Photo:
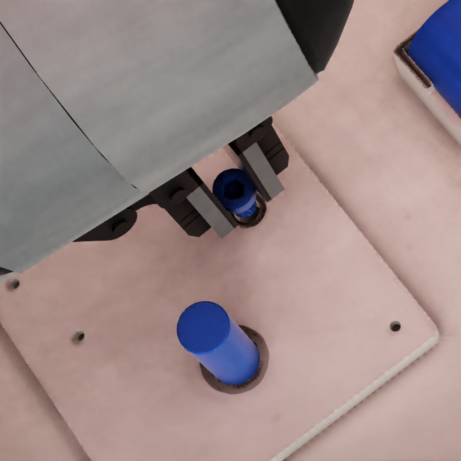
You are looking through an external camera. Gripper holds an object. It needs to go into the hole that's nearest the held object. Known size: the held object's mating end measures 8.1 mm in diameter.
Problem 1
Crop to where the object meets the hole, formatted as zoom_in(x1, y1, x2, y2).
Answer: zoom_in(200, 130, 300, 230)
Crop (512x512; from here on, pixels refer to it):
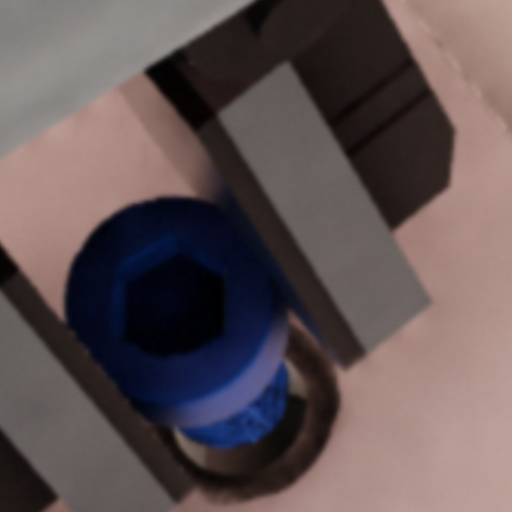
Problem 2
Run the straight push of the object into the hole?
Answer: No. Swing the object's upper end 6° to the left and 9° toward the top of the picture, pivoting on its lower end. Then guide it straight in.
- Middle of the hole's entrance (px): [238, 408]
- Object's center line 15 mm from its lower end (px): [195, 341]
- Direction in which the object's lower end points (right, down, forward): [0.13, 0.17, 0.98]
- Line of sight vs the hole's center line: 23°
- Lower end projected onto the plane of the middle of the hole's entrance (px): [236, 404]
